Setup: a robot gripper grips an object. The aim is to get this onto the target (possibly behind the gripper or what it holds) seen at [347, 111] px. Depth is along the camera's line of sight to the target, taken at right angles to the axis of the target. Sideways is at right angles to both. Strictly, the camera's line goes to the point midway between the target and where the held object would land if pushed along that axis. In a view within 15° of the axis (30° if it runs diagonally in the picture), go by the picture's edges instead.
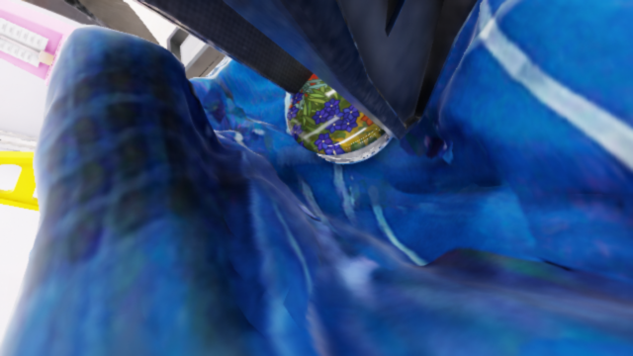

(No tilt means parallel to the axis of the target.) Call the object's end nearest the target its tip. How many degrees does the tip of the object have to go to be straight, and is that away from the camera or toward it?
5°, away from the camera
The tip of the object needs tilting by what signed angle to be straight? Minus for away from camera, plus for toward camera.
-5°
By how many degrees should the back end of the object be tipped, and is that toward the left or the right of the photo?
14°, toward the left.
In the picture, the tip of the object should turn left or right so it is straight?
right
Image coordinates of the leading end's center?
(342, 103)
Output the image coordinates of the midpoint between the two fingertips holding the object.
(328, 115)
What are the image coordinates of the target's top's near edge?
(381, 147)
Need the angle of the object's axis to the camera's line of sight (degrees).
45
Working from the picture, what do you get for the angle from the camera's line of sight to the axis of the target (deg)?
36
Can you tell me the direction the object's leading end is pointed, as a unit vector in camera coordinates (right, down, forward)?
[0.37, 0.40, 0.84]
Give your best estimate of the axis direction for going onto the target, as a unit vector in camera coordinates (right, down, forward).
[0.52, 0.18, 0.83]
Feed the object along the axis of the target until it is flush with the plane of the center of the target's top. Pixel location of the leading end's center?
(349, 111)
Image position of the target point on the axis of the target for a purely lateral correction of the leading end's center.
(340, 103)
